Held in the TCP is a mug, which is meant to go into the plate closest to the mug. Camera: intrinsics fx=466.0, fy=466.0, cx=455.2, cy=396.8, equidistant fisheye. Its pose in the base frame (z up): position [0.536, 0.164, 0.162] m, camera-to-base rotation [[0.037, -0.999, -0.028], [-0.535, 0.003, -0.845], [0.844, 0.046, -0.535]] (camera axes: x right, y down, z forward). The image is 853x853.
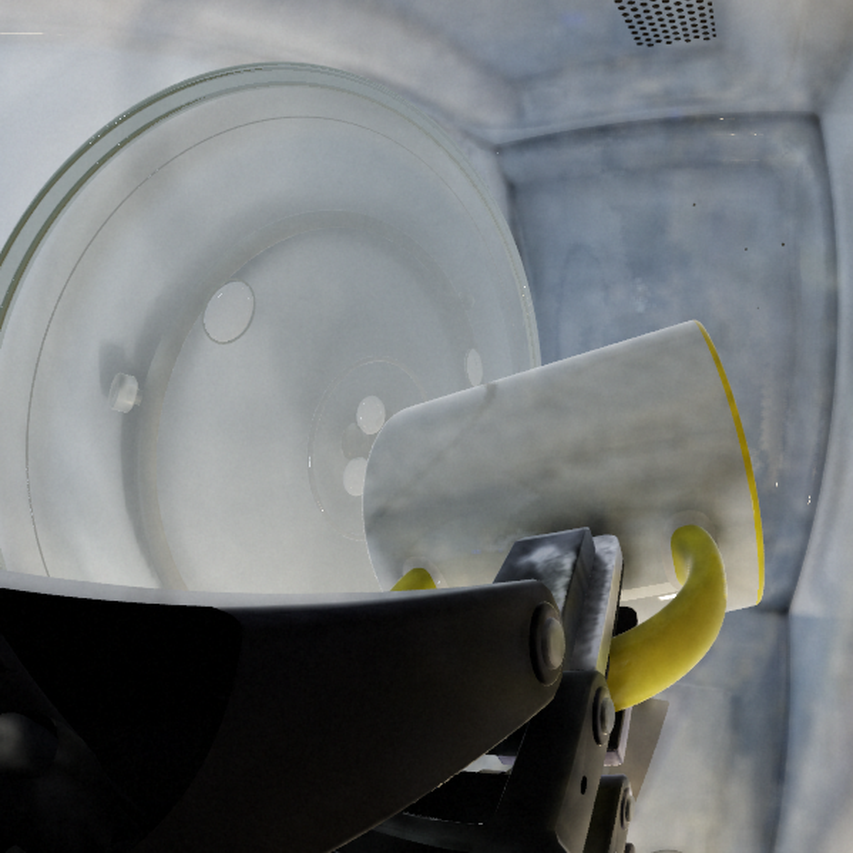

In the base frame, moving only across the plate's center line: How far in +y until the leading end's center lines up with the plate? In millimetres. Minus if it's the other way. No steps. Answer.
0.7

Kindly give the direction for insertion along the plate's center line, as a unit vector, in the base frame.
[0.00, 0.00, -1.00]

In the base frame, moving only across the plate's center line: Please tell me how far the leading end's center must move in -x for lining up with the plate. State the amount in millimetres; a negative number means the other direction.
-22.2

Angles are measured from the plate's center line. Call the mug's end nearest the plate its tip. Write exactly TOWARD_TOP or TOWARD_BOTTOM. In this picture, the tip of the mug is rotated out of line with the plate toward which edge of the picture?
TOWARD_BOTTOM

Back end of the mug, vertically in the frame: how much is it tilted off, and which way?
18.8°, up

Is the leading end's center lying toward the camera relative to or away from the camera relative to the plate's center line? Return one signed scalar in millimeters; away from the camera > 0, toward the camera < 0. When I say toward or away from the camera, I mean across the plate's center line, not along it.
6.8

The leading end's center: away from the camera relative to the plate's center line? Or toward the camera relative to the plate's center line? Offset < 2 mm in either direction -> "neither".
Away

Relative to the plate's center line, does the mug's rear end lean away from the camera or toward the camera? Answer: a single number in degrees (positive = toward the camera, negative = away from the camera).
-0.6

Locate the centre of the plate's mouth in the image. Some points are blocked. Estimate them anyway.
(398, 453)

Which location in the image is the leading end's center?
(437, 523)

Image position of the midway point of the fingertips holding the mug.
(580, 589)

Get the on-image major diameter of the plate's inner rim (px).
691 px

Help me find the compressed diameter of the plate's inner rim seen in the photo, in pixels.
529 px

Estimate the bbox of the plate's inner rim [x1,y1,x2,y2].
[2, 90, 536, 776]

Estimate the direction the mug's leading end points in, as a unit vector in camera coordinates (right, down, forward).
[-0.86, 0.26, 0.43]

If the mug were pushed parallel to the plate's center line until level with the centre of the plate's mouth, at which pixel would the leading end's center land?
(398, 513)
